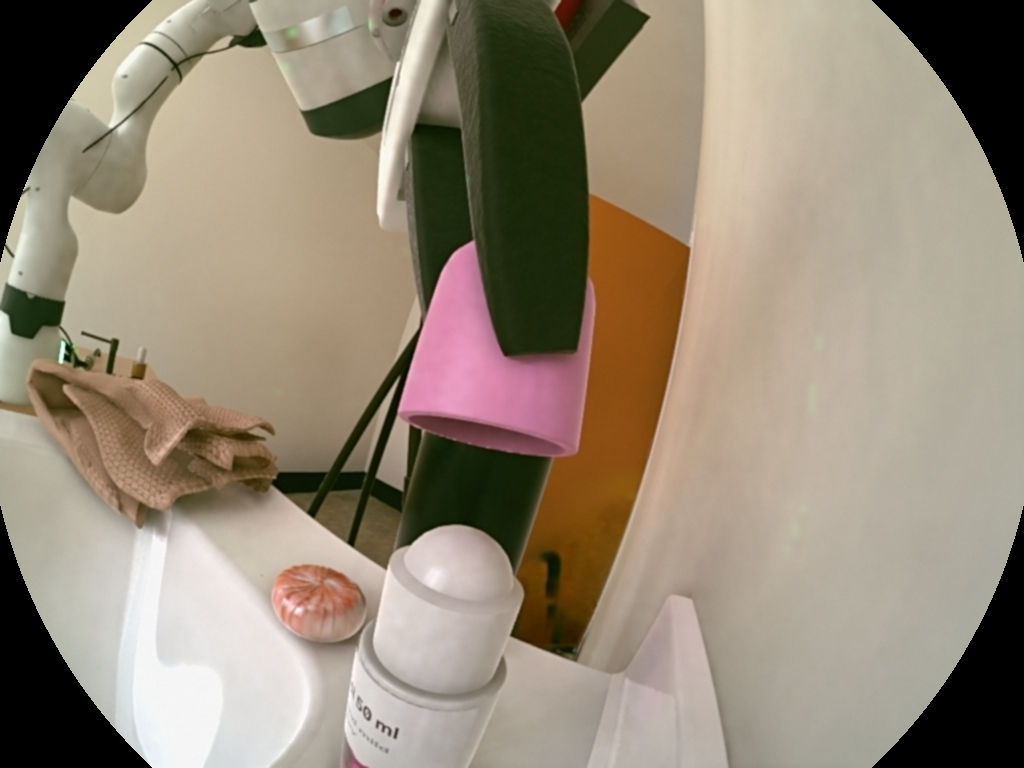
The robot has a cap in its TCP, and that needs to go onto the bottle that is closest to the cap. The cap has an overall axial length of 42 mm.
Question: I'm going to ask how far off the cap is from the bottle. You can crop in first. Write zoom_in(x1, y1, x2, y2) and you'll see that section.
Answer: zoom_in(320, 370, 620, 670)
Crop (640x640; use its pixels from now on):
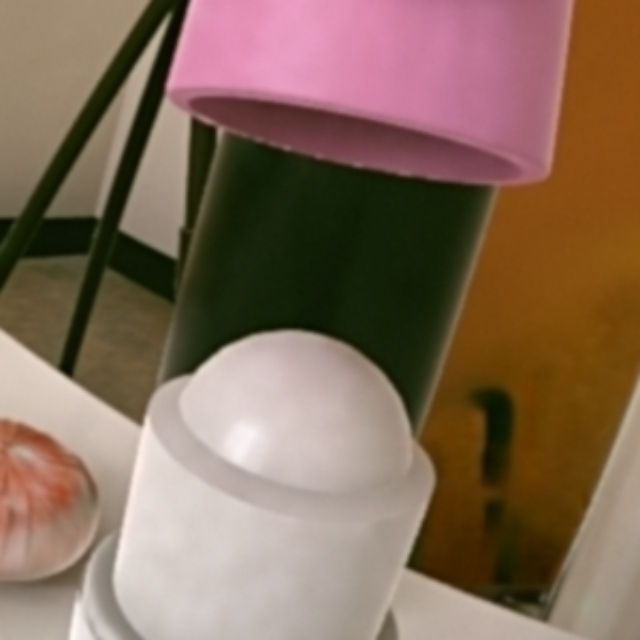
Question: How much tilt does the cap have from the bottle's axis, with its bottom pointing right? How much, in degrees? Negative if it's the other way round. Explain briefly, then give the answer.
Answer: Bottom at (354, 145)
10 mm back along its center line: (376, 45)
If it were straight, that would be at (384, 43)
The difference has a component of 8.1 px left
At about 10.42 px/mm, that's 8.1 / 10.42 = 0.8 mm
Its rear end leans asin(0.8 / 10) = 5° that way, so its bottom points right
Answer: 5
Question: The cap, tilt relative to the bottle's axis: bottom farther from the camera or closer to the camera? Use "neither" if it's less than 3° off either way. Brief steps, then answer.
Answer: If it were straight, the cap would be seen about 85° from end-on
It's seen about 98° from end-on
Its rear end leans 98 - 85 = 13° farther from the camera, so its bottom points closer to the camera
Answer: Closer
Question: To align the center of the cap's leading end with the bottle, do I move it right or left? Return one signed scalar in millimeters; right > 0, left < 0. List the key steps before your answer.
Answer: Bottom at (354, 145), bottle at (321, 343)
Gap along the axis ≈ 20.5 mm
Pushed straight on, it lands at (298, 342)
Its miss has a component of 22.8 px left
Scale that way ≈ 10.16 px/mm
Offset = 22.8 / 10.16 = 2.2 mm
Answer: 2.2
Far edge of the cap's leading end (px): (354, 165)
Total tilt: 13°
